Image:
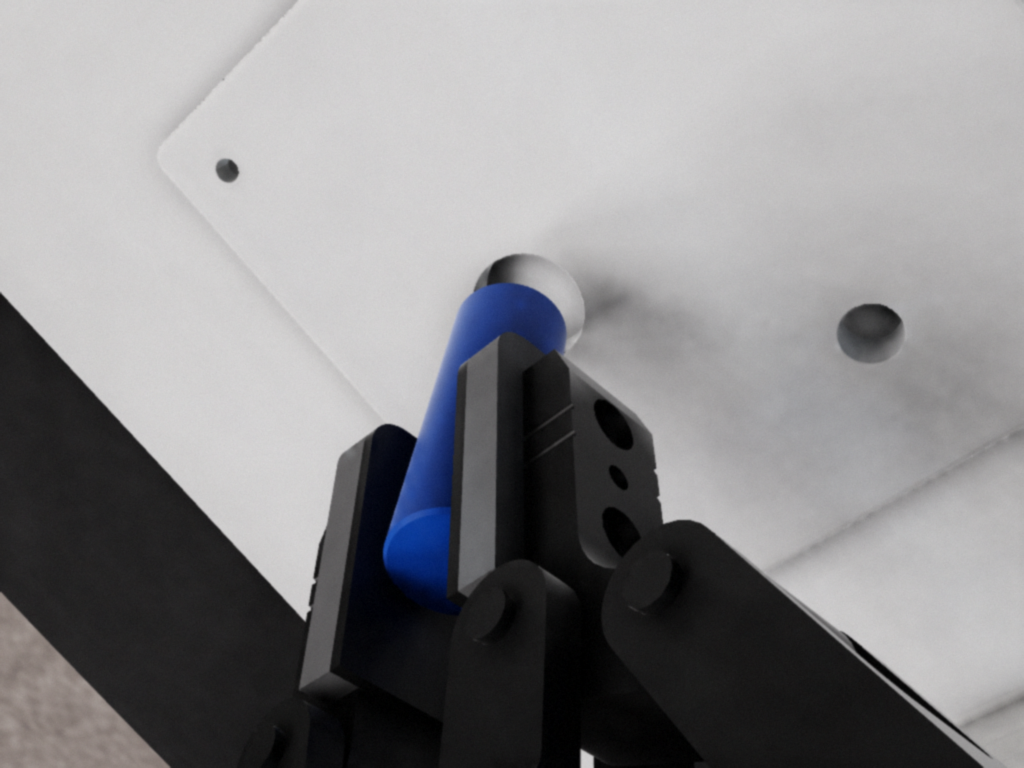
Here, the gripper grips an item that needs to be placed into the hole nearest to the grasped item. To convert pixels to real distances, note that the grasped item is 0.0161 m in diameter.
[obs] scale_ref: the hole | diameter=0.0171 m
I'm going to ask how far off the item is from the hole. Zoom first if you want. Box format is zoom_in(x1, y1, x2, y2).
zoom_in(460, 200, 670, 410)
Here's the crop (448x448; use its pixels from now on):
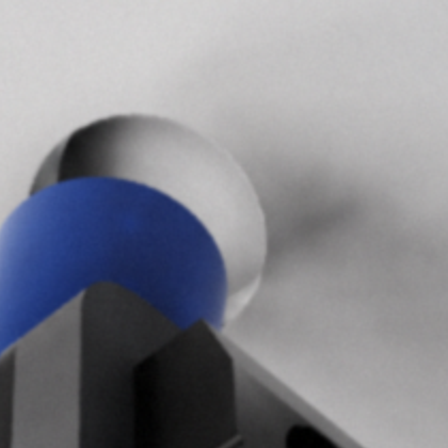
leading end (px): (108, 278)
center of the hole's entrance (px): (144, 233)
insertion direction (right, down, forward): [0.26, -0.40, 0.88]
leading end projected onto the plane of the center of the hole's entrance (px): (145, 227)
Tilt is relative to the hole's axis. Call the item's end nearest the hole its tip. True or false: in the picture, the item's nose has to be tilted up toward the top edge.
False
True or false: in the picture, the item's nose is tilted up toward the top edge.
True
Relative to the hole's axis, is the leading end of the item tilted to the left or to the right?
left
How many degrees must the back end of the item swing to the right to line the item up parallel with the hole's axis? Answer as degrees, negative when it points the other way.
-7.9
